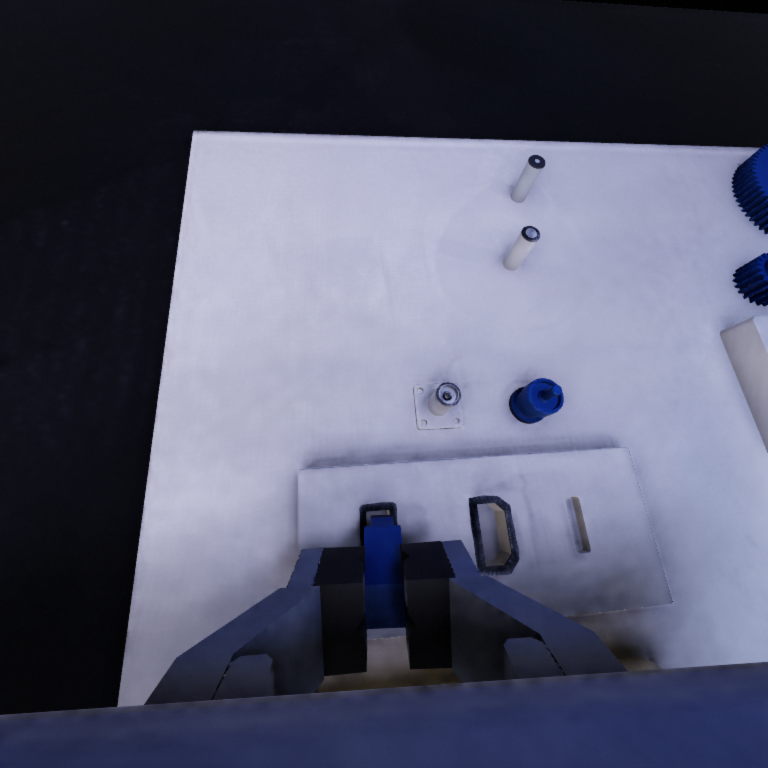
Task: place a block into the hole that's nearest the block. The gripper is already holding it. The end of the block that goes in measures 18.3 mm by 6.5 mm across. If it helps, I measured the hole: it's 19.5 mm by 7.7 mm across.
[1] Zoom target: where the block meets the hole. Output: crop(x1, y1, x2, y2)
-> crop(340, 450, 520, 630)
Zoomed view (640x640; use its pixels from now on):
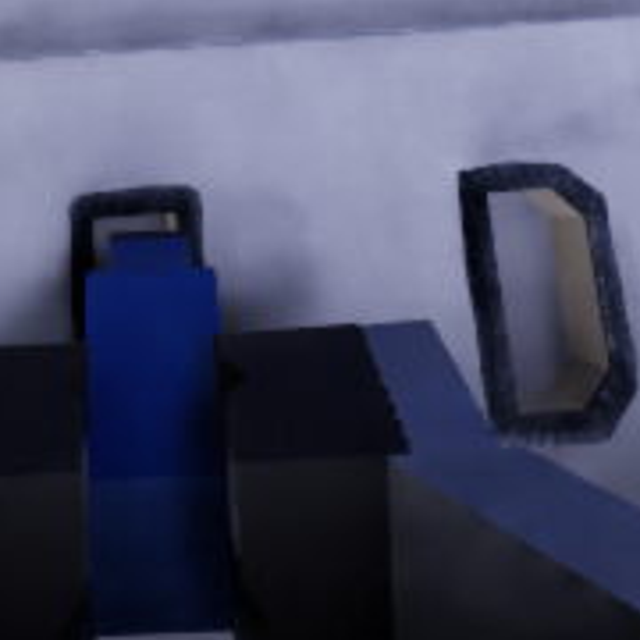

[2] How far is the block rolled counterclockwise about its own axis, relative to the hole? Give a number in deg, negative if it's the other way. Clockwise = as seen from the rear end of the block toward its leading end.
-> -2

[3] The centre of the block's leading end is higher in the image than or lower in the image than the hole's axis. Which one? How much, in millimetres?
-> Higher, 0.2 mm

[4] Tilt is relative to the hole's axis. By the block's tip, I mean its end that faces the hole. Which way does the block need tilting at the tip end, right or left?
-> Left

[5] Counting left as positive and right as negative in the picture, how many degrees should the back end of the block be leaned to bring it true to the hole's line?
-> -3°

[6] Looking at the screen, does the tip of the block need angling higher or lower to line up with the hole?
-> Lower

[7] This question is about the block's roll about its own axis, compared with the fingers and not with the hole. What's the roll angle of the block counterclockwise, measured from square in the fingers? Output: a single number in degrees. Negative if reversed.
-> -1
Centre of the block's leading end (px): (151, 341)
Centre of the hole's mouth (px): (142, 333)
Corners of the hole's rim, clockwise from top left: (91, 218), (177, 211), (195, 454), (104, 463)
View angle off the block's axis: 26°
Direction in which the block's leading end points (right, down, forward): [-0.02, -0.02, 1.00]

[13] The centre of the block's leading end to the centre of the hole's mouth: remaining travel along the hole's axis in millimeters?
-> Hard to tell from nearly end-on: about 0 to 11 mm. A side view would settle it.
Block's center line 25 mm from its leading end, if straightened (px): (183, 395)
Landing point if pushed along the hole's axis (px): (144, 331)
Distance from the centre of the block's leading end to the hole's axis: 0.3 mm
